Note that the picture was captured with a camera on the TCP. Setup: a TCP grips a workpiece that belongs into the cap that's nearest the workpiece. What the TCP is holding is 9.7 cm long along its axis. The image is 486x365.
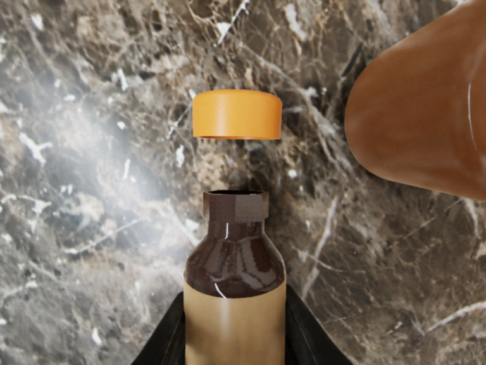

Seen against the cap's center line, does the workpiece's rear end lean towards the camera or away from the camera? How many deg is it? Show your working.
Leading end at [236, 192]
50 mm back along its center line: [235, 307]
If it were straight, that would be at [234, 297]
The difference has a component of 11.8 px towards the camera
At about 1.68 px/mm, that's 11.8 / 1.68 = 7.0 mm
Its rear end leans asin(7.0 / 50) = 8° that way, so its leading end points away from the camera
Answer: 8° towards

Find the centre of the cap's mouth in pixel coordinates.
[236, 138]

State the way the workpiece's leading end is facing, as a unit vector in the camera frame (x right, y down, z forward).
[0.01, -1.00, -0.04]

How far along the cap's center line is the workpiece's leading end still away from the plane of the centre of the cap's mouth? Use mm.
22.1 mm
